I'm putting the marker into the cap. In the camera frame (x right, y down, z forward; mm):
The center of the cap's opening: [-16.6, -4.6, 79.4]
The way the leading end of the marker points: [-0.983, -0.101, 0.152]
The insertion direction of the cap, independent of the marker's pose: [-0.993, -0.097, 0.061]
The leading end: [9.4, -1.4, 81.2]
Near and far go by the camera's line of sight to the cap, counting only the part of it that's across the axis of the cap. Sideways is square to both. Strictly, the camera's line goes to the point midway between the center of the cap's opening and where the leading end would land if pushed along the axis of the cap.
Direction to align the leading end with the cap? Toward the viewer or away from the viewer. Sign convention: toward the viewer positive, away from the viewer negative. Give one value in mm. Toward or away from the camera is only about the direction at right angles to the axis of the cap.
3.4

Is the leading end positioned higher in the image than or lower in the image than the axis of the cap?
Lower

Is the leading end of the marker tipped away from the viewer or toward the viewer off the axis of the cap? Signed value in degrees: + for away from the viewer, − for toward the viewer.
5
